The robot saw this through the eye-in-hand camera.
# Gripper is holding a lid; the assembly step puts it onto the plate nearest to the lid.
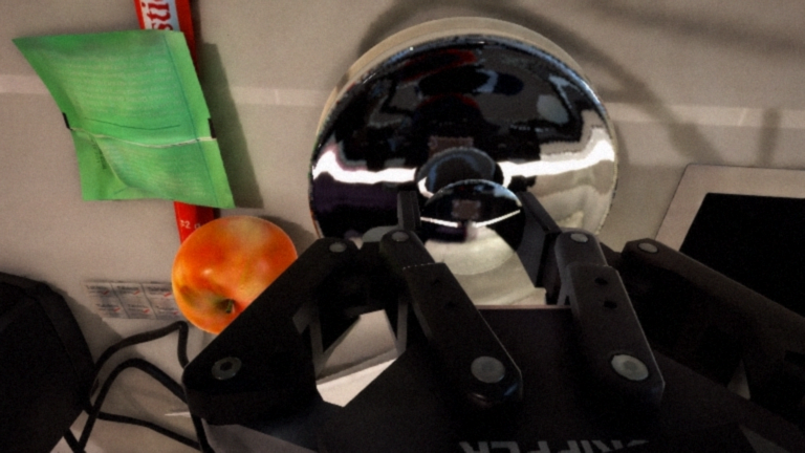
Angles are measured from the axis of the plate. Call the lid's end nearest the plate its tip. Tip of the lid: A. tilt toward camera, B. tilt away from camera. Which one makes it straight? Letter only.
A
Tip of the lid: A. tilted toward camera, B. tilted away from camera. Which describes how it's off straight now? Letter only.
B
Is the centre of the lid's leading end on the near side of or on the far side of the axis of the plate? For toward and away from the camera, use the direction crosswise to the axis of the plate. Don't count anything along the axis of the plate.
Near side
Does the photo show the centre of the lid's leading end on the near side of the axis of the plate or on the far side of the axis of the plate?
Near side
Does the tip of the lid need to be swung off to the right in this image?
Yes.
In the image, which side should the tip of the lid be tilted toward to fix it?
Right
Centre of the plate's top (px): [458, 179]
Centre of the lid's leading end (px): [457, 185]
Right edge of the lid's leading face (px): [602, 170]
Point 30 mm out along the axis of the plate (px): [459, 209]
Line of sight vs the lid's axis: 26°
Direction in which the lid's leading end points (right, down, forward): [-0.01, -0.51, 0.86]
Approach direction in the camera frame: [0.09, -0.55, 0.83]
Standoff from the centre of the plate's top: 28.4 mm
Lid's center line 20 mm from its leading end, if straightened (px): [457, 207]
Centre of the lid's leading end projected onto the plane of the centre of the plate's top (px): [456, 159]
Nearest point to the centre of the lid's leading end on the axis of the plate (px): [459, 207]
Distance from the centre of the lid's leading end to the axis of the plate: 11.8 mm
